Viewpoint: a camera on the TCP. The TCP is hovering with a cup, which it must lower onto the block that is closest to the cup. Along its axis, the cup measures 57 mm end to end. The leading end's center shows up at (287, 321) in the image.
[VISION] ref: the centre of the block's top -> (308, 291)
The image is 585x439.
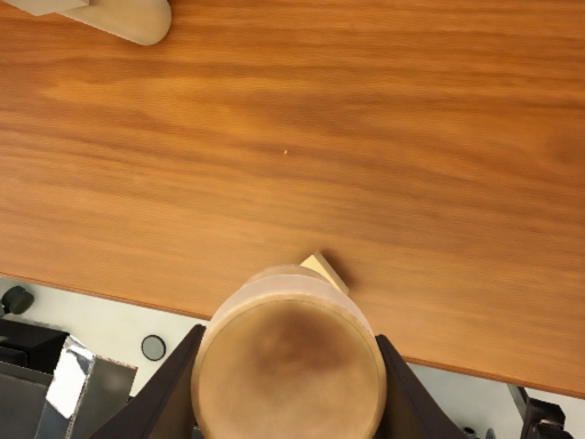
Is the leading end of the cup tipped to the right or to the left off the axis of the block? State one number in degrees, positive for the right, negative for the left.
-15.1
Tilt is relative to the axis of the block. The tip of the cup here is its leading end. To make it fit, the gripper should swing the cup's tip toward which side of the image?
Right
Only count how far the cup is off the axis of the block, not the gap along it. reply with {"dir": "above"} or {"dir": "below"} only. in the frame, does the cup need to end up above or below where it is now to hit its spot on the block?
{"dir": "below"}
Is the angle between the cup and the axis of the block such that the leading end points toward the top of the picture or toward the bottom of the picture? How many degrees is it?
1.0° down
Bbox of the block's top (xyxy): [272, 253, 347, 328]
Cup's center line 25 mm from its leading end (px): (288, 344)
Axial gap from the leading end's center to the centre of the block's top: 83.0 mm
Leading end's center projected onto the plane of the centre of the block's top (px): (327, 275)
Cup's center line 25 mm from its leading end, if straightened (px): (266, 345)
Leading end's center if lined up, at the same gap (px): (260, 344)
